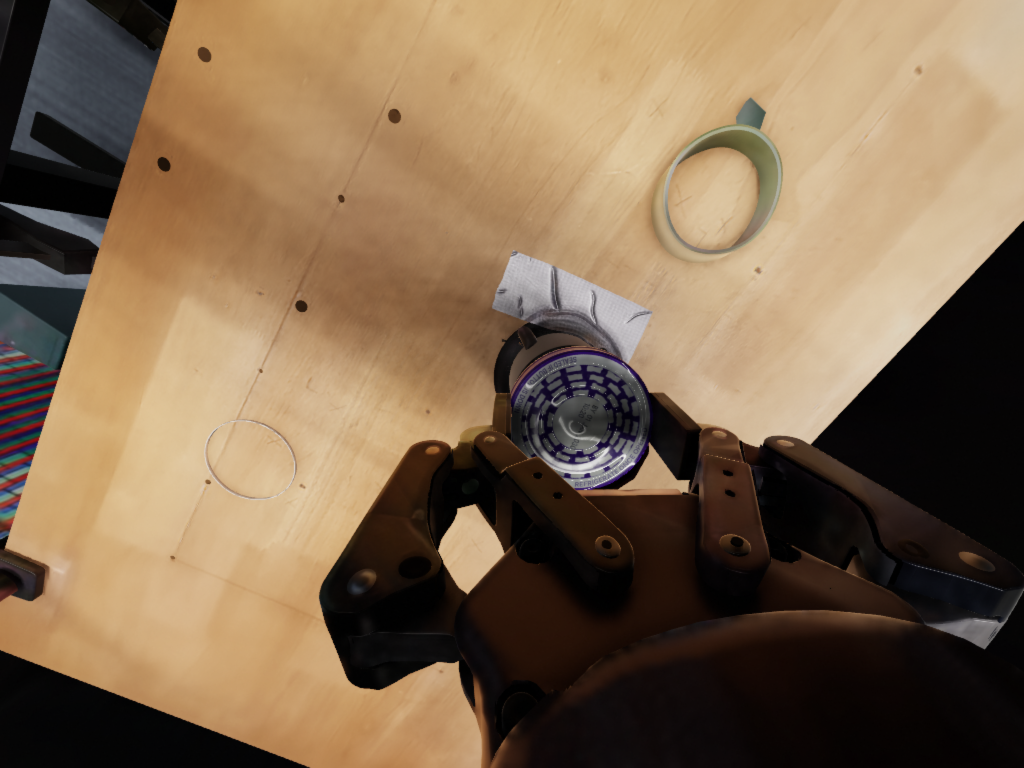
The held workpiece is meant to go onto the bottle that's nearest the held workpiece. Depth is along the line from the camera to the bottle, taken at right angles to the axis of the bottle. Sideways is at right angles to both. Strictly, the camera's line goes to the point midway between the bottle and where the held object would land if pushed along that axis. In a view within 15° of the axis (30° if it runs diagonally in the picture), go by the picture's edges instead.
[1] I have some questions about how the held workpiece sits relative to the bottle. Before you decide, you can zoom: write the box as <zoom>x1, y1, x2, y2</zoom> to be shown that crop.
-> <zoom>410, 260, 710, 560</zoom>
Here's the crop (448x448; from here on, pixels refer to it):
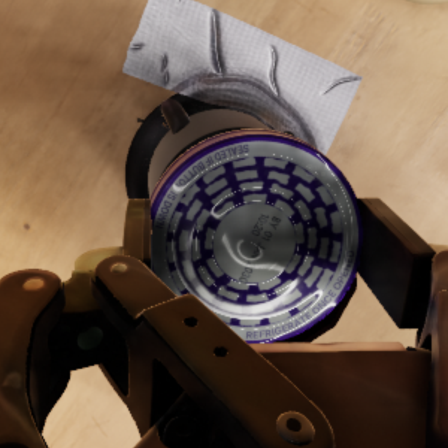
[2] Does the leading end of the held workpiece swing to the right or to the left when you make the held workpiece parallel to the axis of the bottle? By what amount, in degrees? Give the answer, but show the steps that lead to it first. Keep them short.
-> Leading end at [249, 236]
10 mm back along its center line: [256, 246]
If it were straight, that would be at [255, 248]
The difference has a component of 1.4 px to the right
At about 3.42 px/mm, that's 1.4 / 3.42 = 0.4 mm
Its back end leans asin(0.4 / 10) = 2° that way, so its leading end points to the left
=> Right, 2°
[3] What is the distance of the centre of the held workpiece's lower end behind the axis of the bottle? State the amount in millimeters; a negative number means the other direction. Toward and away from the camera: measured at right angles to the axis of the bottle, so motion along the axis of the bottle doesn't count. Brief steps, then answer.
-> Leading end at [249, 236], bottle at [269, 278]
Gap along the axis ≈ 8.5 mm
Pushed straight on, it lands at [244, 226]
Its miss has a component of 57.4 px toward the viewer
Scale that way ≈ 2.75 px/mm
Offset = 57.4 / 2.75 = 20.9 mm
=> -20.9
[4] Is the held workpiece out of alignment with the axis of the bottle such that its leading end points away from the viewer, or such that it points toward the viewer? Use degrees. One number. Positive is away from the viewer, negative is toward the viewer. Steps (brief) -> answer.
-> Leading end at [249, 236]
10 mm back along its center line: [256, 246]
If it were straight, that would be at [255, 248]
The difference has a component of 2.0 px toward the viewer
At about 3.12 px/mm, that's 2.0 / 3.12 = 0.6 mm
Its back end leans asin(0.6 / 10) = 3° that way, so its leading end points away from the viewer
=> 3
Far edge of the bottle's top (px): [304, 348]
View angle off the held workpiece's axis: 20°
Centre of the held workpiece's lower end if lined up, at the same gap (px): [275, 290]
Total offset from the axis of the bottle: 20.9 mm
